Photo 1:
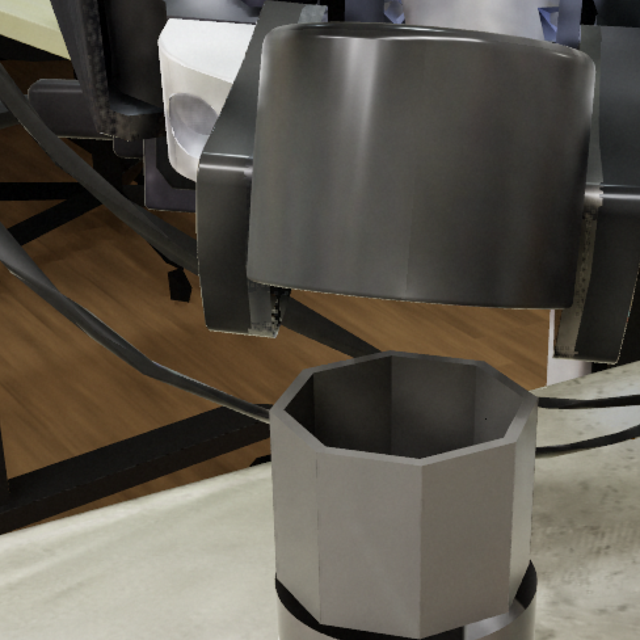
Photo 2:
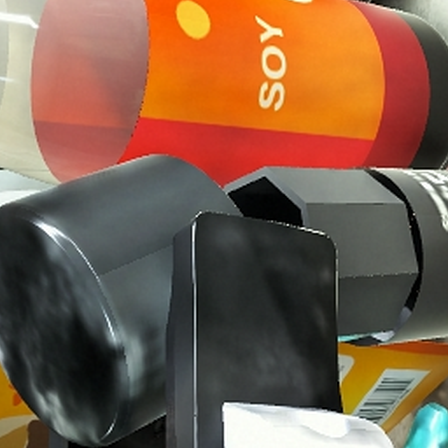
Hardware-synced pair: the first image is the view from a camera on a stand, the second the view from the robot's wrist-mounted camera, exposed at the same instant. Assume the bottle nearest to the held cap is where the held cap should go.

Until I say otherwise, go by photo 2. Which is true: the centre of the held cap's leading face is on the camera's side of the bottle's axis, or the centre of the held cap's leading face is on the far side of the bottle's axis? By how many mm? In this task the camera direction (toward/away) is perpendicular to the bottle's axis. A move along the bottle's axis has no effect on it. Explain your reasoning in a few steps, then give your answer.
Photo 2: leading end at (187, 264), bottle at (257, 260)
Photo 1: leading end at (409, 294), bottle at (404, 403)
Let g be the gap along the axis, d the offset away from photo 2's camera, and s the offset downward in photo 2
s ≈ 0.2 mm
In photo 2 it looks 9.9 mm out along the axis: 0.79 g + 0.61 d = 9.9
In photo 1 it looks 0.4 mm across the axis (right is positive): 0.9 d + 0.44 s = 0.4
Solving: g = 12.3 mm, d = 0.3 mm
Answer: 0.3 mm to the far side
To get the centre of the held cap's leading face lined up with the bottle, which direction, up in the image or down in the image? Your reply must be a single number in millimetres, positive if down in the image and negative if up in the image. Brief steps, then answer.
Leading end at (187, 264), bottle at (257, 260)
Gap along the axis ≈ 12.2 mm
Pushed straight on, it lands at (255, 261)
Its miss has a component of 1.3 px down in the image
Scale that way ≈ 6.62 px/mm
Offset = 1.3 / 6.62 = 0.2 mm
Answer: -0.2
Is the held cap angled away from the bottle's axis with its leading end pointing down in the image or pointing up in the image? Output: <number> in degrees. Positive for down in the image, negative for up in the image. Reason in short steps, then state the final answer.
Leading end at (187, 264)
20 mm back along its center line: (70, 318)
If it were straight, that would be at (58, 270)
The difference has a component of 49.1 px down in the image
At about 7.81 px/mm, that's 49.1 / 7.81 = 6.3 mm
Its back end leans asin(6.3 / 20) = 18° that way, so its leading end points up in the image
Answer: -18
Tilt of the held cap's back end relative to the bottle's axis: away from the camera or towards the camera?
Towards
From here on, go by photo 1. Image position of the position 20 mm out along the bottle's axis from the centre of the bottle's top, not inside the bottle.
(405, 220)
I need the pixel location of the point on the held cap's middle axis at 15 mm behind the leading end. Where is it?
(422, 142)
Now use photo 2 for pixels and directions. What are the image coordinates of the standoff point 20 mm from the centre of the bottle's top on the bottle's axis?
(141, 264)
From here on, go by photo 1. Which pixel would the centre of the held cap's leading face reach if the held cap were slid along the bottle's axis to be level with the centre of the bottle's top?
(408, 403)
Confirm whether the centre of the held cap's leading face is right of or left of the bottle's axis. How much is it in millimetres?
0.4 mm right
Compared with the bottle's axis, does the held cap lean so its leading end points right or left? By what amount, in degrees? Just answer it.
5 degrees left
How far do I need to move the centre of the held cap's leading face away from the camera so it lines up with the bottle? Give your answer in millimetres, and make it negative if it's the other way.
0.0
